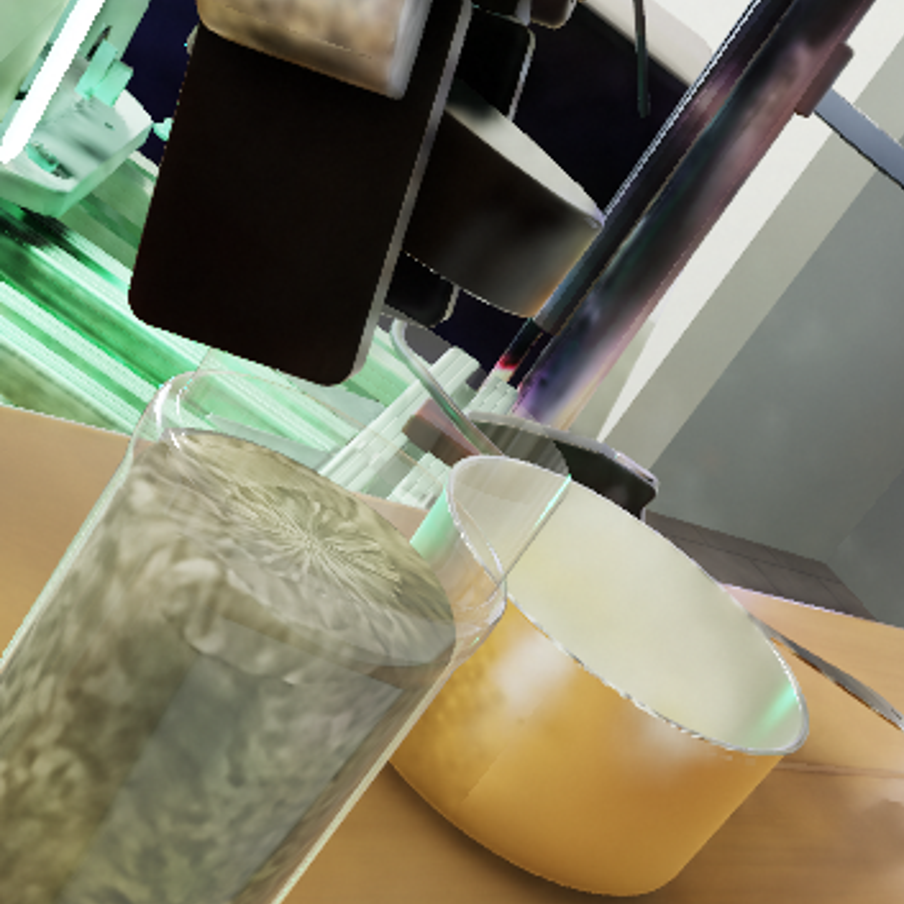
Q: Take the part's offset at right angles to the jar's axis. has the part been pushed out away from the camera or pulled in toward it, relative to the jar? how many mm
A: pushed out away from the camera, 9.0 mm

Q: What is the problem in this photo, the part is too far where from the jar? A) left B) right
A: A

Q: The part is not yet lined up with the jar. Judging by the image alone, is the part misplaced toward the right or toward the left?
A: Toward the left

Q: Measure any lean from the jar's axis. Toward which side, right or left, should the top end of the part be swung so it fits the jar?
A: left

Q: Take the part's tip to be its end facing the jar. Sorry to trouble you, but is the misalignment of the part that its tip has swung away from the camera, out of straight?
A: No
